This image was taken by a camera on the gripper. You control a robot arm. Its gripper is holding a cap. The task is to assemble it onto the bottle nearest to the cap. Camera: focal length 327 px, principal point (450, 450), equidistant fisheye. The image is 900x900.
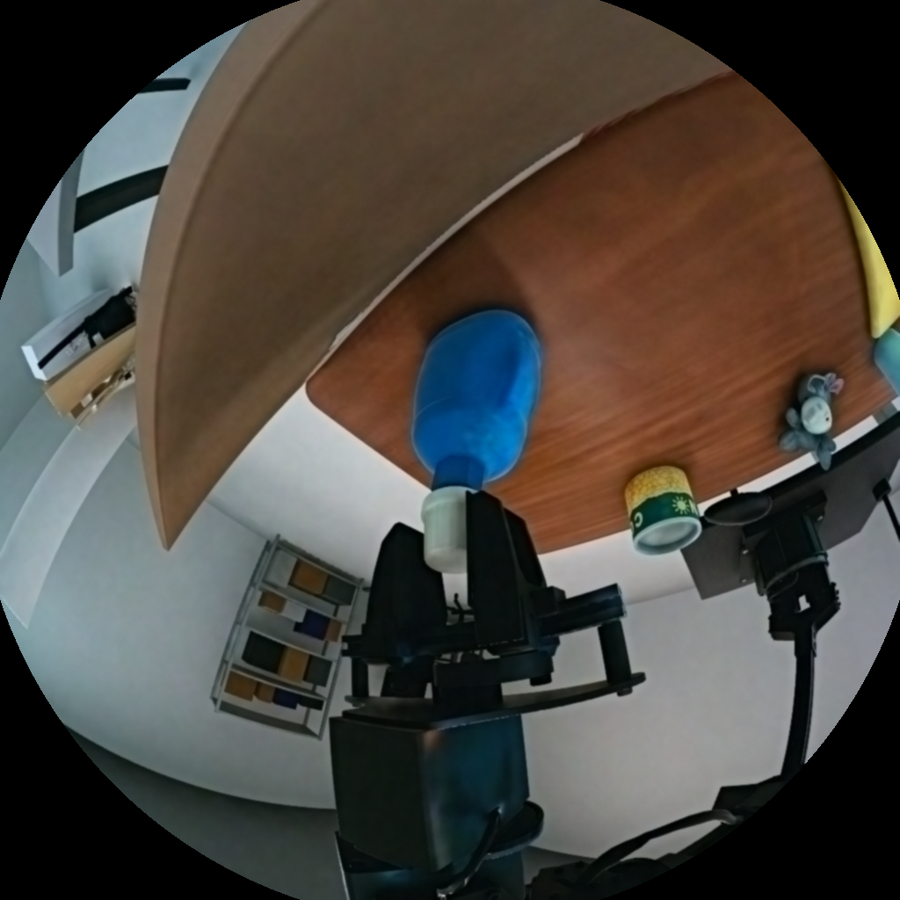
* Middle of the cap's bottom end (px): (456, 506)
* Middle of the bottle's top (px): (456, 497)
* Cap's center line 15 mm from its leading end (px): (455, 540)
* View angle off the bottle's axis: 57°
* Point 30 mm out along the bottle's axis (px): (442, 569)
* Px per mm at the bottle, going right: 2.6
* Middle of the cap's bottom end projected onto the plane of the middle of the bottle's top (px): (457, 497)

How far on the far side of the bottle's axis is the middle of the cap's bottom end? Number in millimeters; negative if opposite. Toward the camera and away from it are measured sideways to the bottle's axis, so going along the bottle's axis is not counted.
0.2

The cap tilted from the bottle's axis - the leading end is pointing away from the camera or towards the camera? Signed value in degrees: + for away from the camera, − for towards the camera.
6

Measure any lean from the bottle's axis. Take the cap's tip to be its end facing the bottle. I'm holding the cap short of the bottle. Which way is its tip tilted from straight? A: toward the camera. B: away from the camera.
B
